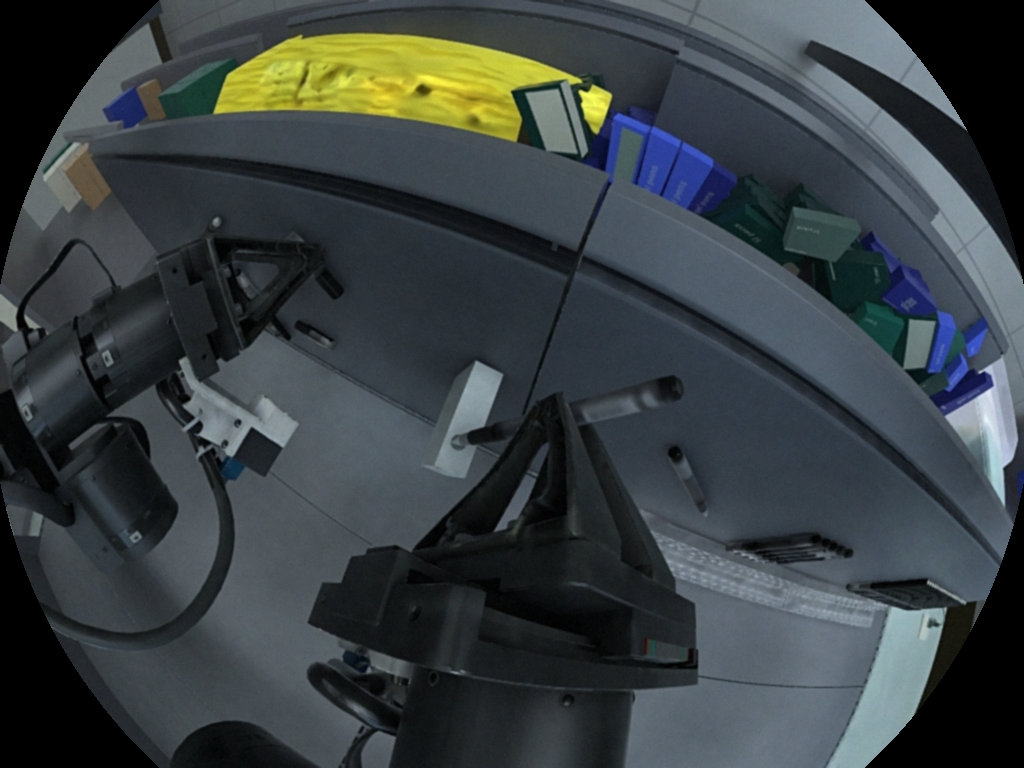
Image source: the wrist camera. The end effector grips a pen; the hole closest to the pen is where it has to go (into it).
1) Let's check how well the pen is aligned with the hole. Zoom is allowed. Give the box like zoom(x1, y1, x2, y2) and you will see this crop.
zoom(410, 390, 510, 490)
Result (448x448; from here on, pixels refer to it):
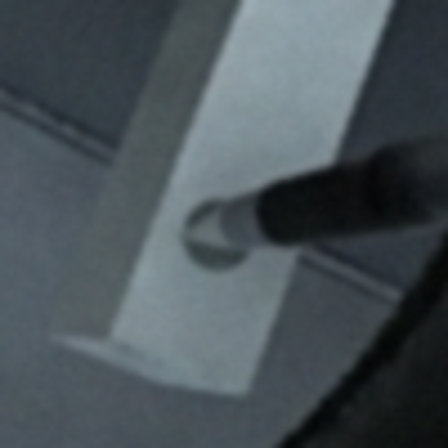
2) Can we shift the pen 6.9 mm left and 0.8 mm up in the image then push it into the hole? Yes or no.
No. That move goes the wrong way. Tilt the pen's rear end 16.3 degrees left and 4.4 degrees down in the image, pivoting on its leading end. Shift the pen 6.9 mm right and 0.8 mm up in the image. Then guide it straight in.
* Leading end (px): [180, 237]
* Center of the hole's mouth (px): [218, 235]
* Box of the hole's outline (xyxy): [182, 198, 253, 272]
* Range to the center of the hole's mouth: 21.8 cm
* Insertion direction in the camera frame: [-0.41, 0.20, 0.89]
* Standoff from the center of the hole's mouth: 6.8 mm
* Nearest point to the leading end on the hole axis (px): [231, 232]
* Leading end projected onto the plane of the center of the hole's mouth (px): [168, 239]
